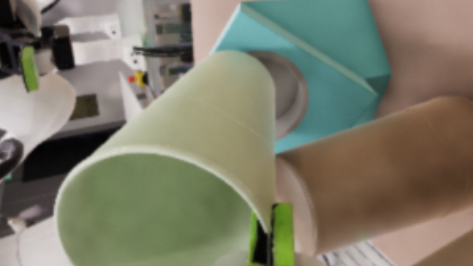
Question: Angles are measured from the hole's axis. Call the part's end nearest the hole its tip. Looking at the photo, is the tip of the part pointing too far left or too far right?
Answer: It's pointing too far right.
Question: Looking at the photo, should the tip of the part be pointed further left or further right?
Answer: It should be pointed further left.
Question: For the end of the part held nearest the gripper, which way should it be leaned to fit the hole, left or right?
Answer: right
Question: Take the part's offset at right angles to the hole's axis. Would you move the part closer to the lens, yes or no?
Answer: No
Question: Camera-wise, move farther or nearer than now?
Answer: Farther
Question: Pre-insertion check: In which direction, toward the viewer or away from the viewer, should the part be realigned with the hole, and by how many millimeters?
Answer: Away from the viewer, 10.4 mm
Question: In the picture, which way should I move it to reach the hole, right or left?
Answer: right
